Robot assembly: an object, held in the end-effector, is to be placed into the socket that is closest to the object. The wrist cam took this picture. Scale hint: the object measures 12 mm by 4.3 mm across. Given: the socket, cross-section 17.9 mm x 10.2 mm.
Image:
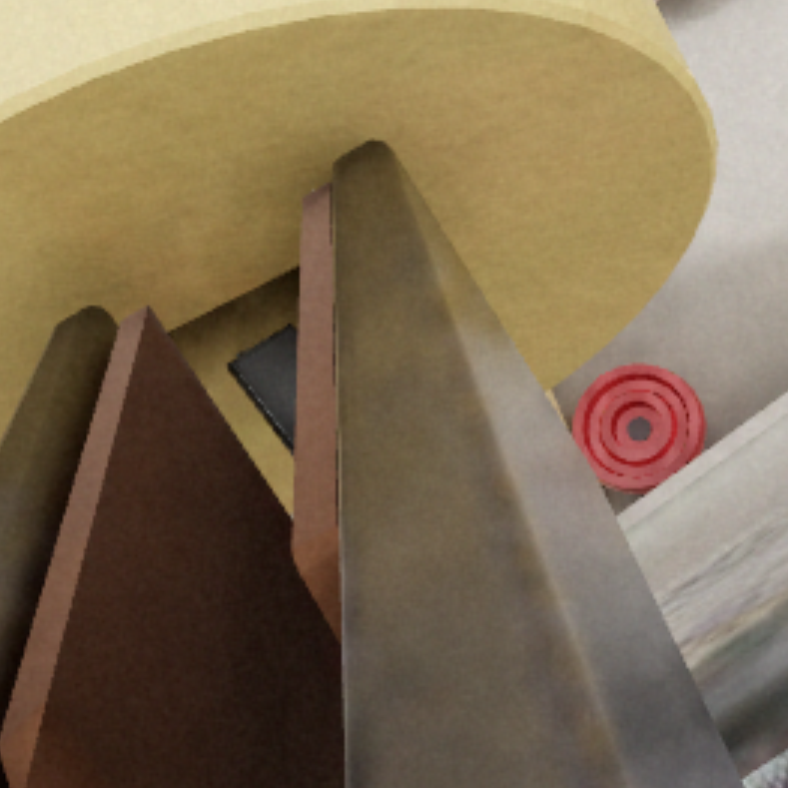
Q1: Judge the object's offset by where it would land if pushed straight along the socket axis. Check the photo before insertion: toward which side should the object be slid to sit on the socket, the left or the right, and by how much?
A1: The left, 4 mm

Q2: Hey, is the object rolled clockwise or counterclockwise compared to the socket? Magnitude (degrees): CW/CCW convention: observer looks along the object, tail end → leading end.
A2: Clockwise, 25°

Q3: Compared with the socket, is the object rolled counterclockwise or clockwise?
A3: Clockwise

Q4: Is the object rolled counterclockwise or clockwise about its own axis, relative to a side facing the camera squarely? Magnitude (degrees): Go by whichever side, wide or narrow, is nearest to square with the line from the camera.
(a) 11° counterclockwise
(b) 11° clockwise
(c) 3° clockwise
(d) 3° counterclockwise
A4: b

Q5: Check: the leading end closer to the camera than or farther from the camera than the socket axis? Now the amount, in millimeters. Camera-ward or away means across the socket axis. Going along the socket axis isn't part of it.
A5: Closer, 4 mm

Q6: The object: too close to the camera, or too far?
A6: Too close

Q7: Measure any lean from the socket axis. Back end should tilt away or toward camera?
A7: toward

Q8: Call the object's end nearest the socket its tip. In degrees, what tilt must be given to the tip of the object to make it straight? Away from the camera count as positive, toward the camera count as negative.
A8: +9°

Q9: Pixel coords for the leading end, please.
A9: [303, 326]

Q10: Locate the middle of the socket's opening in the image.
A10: [249, 332]

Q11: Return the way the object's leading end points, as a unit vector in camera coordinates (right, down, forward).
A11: [-0.39, -0.82, 0.41]

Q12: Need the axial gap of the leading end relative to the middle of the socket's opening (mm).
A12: 3 mm

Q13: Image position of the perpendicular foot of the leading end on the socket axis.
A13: [261, 370]

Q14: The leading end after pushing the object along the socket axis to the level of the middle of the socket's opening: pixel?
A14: [289, 287]
